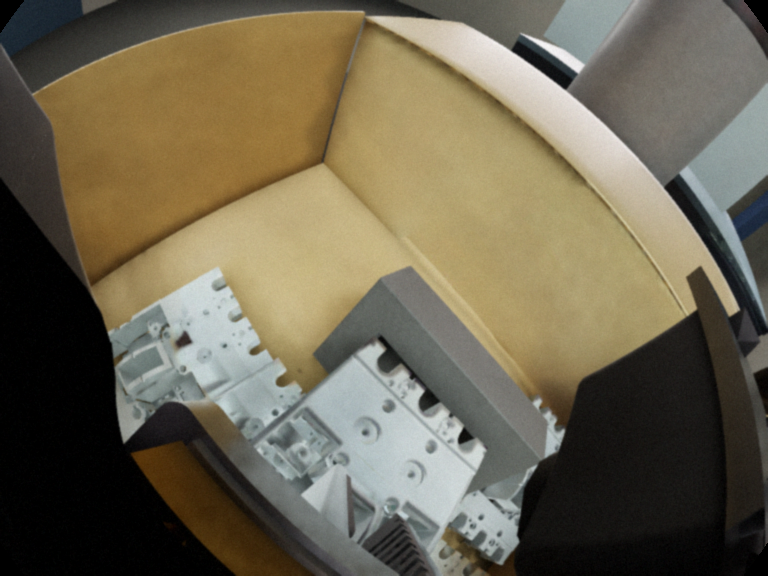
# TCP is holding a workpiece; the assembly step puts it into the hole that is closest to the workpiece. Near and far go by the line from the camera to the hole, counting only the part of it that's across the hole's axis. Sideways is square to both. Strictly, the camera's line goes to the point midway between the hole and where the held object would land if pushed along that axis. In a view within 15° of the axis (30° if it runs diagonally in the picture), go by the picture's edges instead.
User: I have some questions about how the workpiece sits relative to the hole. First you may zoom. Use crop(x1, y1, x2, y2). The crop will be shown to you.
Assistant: crop(270, 200, 580, 510)
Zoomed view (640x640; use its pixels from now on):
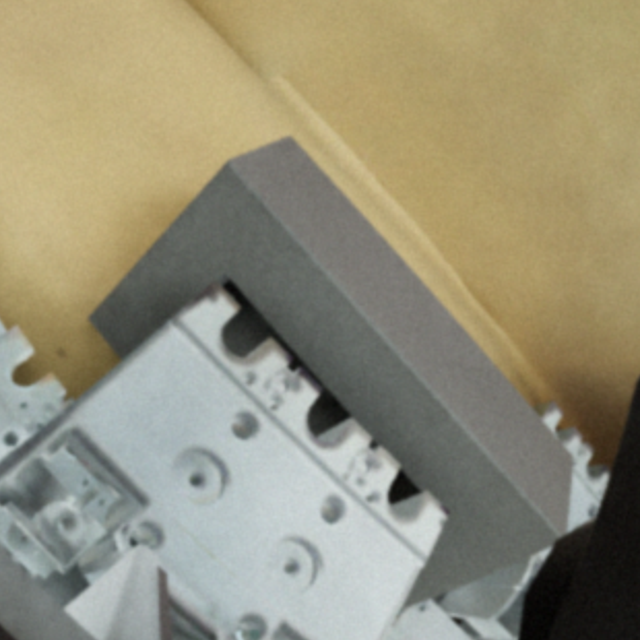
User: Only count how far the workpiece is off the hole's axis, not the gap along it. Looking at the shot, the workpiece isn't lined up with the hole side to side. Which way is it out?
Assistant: Right
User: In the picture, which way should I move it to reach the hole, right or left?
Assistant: left
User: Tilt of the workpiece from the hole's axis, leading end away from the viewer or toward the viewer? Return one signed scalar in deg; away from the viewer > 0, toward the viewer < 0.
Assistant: -12
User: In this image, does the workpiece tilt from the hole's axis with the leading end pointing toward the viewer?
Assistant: yes
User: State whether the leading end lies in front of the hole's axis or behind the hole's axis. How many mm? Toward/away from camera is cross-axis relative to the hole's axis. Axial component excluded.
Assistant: in front, 13.8 mm
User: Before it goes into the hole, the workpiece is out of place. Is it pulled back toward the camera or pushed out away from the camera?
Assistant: Pulled back
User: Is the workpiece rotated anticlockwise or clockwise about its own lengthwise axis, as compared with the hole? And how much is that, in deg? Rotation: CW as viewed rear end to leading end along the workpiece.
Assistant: anticlockwise, 1°
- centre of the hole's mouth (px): [282, 423]
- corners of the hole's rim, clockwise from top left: [149, 345], [225, 273], [428, 499], [331, 546]
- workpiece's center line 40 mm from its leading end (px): [196, 552]
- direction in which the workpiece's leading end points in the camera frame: [0.54, -0.38, 0.75]
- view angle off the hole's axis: 41°
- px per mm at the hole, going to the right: 3.8
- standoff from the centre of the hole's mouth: 14.4 mm
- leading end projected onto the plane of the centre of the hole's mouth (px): [318, 398]
